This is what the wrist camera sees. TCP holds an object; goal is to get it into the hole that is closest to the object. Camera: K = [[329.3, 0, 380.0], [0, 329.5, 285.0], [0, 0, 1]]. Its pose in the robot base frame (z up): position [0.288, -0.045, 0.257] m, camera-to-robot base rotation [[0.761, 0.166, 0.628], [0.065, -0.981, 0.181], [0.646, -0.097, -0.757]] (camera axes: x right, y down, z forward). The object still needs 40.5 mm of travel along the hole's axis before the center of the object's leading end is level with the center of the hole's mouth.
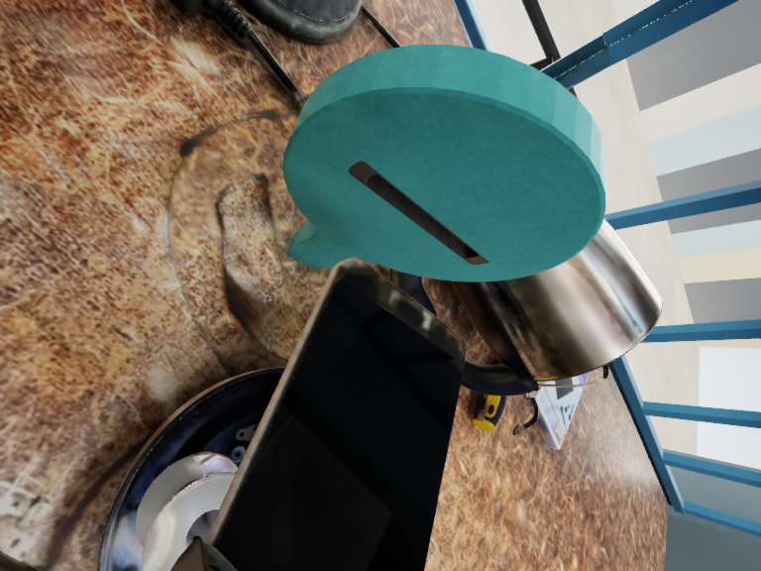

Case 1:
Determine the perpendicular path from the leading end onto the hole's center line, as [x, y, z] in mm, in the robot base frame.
[3.4, -0.8, -4.2]
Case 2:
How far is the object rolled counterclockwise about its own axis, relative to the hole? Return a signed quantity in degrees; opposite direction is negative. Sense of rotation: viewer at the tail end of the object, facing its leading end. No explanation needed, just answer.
3
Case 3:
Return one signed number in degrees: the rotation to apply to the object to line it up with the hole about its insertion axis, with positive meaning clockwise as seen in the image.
3
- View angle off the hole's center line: 59°
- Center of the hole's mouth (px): (427, 222)
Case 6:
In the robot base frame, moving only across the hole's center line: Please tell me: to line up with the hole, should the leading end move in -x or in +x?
+x
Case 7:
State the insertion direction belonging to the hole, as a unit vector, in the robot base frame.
[0.23, 0.97, 0.00]
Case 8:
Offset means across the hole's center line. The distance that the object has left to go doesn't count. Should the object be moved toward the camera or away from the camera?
away from the camera
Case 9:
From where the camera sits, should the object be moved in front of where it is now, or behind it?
behind
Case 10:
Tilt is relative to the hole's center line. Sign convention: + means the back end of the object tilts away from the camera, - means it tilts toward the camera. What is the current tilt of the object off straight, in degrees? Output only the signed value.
-10
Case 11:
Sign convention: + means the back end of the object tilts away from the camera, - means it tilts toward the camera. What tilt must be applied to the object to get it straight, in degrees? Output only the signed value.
+10
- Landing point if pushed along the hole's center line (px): (429, 216)
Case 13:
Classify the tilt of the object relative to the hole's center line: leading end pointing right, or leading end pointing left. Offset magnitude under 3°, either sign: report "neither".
Right
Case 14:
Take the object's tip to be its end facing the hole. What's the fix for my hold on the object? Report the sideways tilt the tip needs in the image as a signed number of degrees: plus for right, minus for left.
-4°
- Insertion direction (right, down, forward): [0.24, -0.92, 0.32]
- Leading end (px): (410, 301)
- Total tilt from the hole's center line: 11°
